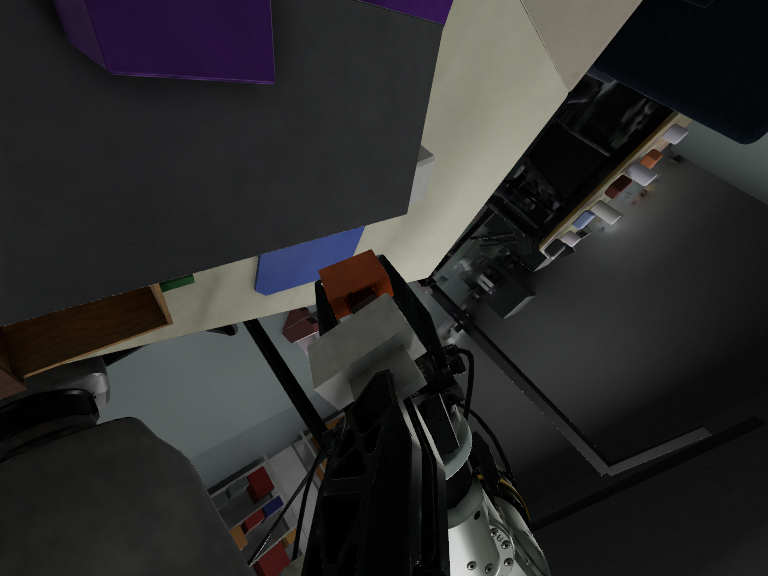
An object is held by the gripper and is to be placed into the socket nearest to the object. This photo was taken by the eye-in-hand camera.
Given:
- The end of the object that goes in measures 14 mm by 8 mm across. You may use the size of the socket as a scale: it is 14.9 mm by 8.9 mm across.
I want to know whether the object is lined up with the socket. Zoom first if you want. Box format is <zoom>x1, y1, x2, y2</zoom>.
<zoom>280, 250, 440, 410</zoom>
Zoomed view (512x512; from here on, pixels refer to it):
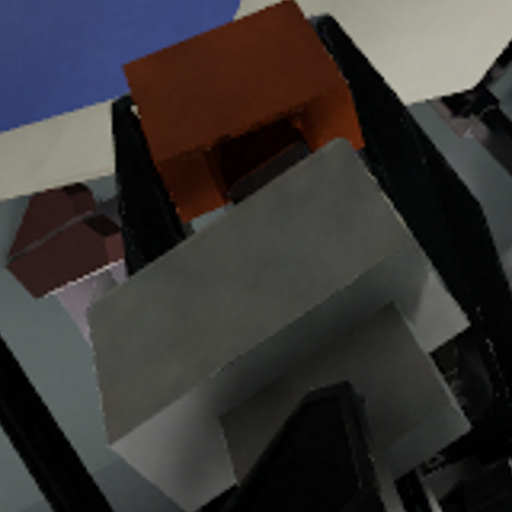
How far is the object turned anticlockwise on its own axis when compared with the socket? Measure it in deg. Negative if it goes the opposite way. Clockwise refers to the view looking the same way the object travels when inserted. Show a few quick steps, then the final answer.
Across its leading end, its midline runs from [239, 195] to [305, 150]
Matched to the socket, that would run from [235, 188] to [308, 157]
So it's rolled about 14° anticlockwise
Answer: +14
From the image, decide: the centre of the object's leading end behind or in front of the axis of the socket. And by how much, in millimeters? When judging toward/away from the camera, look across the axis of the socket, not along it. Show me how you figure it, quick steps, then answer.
Leading end at [272, 172], socket at [264, 154]
Gap along the axis ≈ 2.1 mm
Pushed straight in, it lands at [268, 165]
Its miss has a component of 10.9 px away from the viewer
Scale that way ≈ 4.75 px/mm
Offset = 10.9 / 4.75 = 2.3 mm
Answer: behind, 2.3 mm
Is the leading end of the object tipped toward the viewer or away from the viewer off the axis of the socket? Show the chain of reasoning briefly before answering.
If it were straight, the object would be seen about 42° from end-on
It's seen about 35° from end-on
Its back end leans 42 - 35 = 7° toward the viewer, so its leading end points away from the viewer
Answer: away
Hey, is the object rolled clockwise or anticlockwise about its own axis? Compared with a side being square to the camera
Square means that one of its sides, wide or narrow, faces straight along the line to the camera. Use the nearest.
anticlockwise
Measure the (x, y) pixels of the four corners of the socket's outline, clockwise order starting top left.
[207, 151], [304, 111], [319, 158], [226, 196]
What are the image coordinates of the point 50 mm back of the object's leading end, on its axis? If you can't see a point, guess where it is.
[381, 394]
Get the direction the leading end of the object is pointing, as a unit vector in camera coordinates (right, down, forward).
[-0.30, -0.47, 0.83]
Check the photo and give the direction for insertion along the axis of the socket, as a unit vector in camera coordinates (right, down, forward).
[-0.32, -0.57, 0.76]
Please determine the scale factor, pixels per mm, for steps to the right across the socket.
6.4
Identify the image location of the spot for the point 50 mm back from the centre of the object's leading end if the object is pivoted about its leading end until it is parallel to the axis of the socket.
[386, 427]
